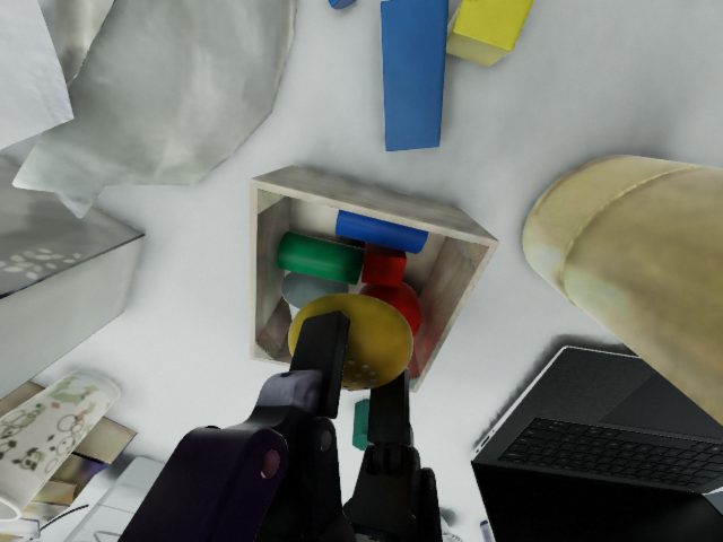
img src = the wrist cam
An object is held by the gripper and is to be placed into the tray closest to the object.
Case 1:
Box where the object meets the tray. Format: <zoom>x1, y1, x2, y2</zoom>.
<zoom>160, 30, 560, 430</zoom>
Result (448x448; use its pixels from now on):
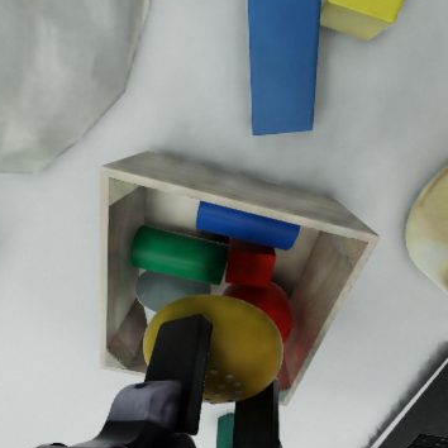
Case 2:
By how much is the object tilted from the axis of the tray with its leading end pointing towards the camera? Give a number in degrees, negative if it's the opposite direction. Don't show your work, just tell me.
8
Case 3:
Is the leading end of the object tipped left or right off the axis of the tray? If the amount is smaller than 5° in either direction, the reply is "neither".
neither
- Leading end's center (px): [214, 341]
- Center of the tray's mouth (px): [215, 314]
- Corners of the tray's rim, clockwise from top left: [108, 176], [371, 242], [282, 401], [105, 366]
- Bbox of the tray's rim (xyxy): [105, 176, 371, 401]
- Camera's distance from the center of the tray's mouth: 15.2 cm
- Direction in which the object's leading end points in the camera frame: [0.07, -0.61, 0.79]
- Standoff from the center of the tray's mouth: 19.8 mm
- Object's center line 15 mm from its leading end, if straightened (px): [211, 365]
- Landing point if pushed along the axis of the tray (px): [217, 315]
